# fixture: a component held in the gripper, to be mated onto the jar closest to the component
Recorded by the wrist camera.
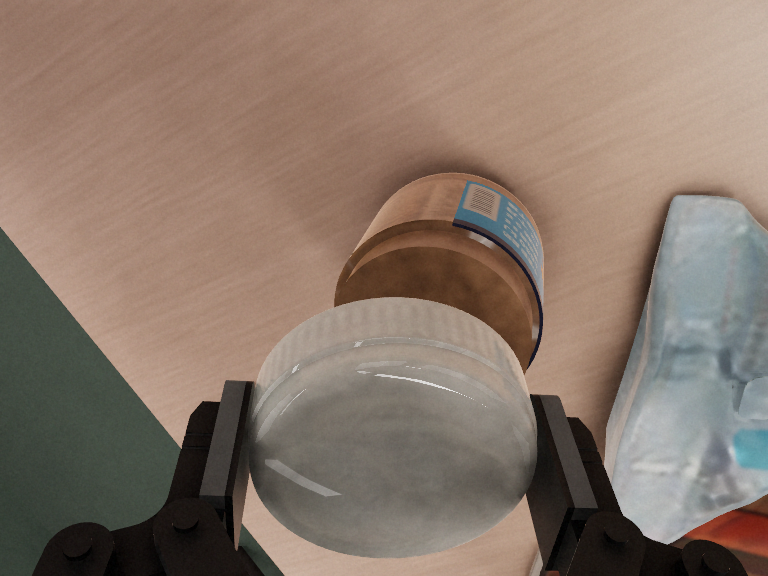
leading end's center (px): (390, 404)
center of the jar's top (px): (428, 339)
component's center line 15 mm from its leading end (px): (392, 449)
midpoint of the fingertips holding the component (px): (390, 411)
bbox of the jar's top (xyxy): [330, 246, 531, 422]
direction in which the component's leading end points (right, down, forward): [-0.03, -0.58, 0.82]
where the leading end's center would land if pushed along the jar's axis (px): (414, 334)
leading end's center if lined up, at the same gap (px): (406, 411)
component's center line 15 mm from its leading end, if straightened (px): (378, 440)
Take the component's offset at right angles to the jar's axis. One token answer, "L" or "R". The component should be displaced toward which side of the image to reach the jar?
R
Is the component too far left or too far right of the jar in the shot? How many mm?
Left, 4.6 mm
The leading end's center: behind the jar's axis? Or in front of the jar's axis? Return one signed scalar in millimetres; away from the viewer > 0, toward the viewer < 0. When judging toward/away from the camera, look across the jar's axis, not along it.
-0.4
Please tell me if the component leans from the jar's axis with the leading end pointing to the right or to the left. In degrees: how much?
15° left
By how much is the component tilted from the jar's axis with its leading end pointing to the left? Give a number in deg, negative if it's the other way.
15
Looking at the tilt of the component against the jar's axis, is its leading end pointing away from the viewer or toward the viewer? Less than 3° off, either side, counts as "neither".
toward
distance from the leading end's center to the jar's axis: 4.6 mm
